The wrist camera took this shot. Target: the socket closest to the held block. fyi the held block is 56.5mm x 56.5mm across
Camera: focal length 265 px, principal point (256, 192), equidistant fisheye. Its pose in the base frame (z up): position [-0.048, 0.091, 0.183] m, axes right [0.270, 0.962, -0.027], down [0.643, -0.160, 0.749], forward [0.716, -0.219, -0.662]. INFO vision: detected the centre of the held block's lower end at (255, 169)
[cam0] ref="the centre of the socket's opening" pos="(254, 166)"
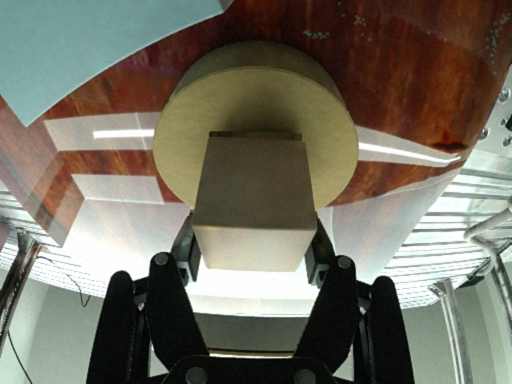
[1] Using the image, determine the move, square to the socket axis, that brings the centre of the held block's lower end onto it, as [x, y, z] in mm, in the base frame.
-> [3.1, -1.2, 0.0]

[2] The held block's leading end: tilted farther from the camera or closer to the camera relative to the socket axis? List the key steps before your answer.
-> If it were straight, the held block would be seen about 44° from end-on
It's seen about 48° from end-on
Its tail end leans 48 - 44 = 4° farther from the camera, so its leading end points closer to the camera
=> closer

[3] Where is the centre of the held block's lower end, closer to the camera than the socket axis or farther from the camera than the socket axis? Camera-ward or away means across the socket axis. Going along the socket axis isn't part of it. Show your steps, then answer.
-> Leading end at (255, 169), socket at (254, 166)
Gap along the axis ≈ 7.0 mm
Pushed straight in, it lands at (255, 162)
Its miss has a component of 3.7 px closer to the camera
Scale that way ≈ 1.09 px/mm
Offset = 3.7 / 1.09 = 3.4 mm
=> closer

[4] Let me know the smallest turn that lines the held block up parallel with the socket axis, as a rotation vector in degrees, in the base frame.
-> [-1, -4, 0]

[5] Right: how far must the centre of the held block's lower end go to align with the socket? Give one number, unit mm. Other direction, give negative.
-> -0.2

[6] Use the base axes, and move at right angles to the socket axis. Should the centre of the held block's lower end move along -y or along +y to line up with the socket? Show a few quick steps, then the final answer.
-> Move right ≈ -0.2 mm, along [0.30, 0.95, 0.00]
Move farther from the camera ≈ 3.4 mm, along [0.95, -0.30, 0.00]
y: -0.2 × 0.95 + 3.4 × -0.3 = -1.2 mm
=> -y

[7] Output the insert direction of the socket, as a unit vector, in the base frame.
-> [0.00, 0.00, -1.00]

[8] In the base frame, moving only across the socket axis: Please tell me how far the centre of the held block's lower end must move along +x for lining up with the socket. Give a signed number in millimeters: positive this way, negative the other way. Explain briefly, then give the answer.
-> Move right ≈ -0.2 mm, along [0.30, 0.95, 0.00]
Move farther from the camera ≈ 3.4 mm, along [0.95, -0.30, 0.00]
x: -0.2 × 0.3 + 3.4 × 0.95 = 3.2 mm
=> 3.2

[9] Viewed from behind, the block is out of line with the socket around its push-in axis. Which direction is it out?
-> Clockwise
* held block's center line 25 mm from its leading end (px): (254, 201)
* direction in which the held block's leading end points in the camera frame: [0.02, -0.80, 0.60]
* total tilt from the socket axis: 4°
